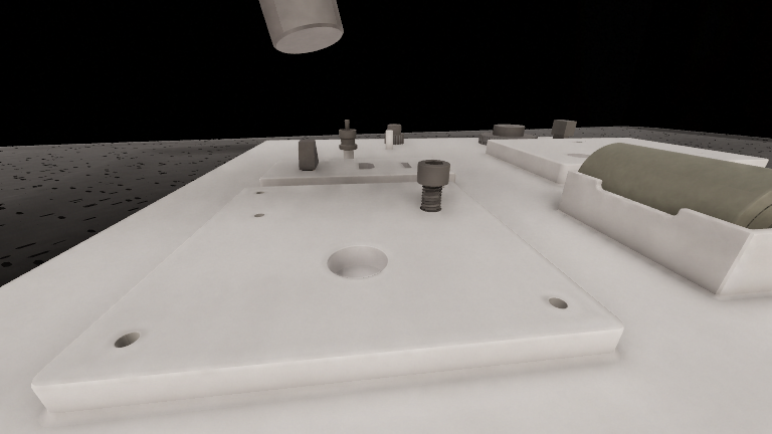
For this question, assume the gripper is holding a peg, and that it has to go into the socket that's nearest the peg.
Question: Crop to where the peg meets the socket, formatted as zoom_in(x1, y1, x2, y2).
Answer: zoom_in(0, 0, 420, 420)
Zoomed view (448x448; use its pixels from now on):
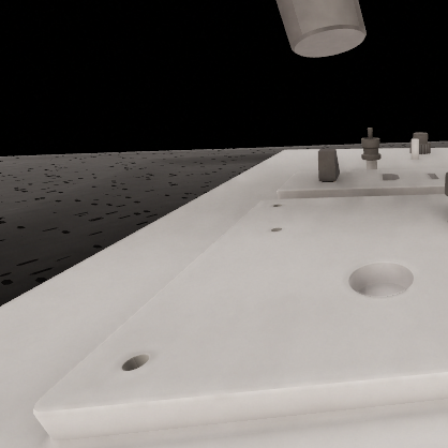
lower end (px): (330, 44)
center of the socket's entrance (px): (381, 277)
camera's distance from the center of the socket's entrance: 8.3 cm
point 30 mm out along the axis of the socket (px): (376, 165)
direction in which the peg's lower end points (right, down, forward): [0.23, 0.93, 0.29]
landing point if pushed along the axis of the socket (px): (350, 267)
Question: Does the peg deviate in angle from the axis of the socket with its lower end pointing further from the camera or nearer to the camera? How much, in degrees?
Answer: 8.4° nearer
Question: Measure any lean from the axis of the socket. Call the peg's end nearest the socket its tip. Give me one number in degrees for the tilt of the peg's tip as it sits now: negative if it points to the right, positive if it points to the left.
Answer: -12.5°
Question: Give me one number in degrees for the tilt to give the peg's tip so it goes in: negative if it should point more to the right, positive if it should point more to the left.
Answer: +12.5°
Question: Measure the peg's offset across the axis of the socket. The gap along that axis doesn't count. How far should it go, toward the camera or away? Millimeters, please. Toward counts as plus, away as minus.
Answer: +7 mm
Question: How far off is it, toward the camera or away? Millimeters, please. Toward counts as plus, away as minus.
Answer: -7 mm
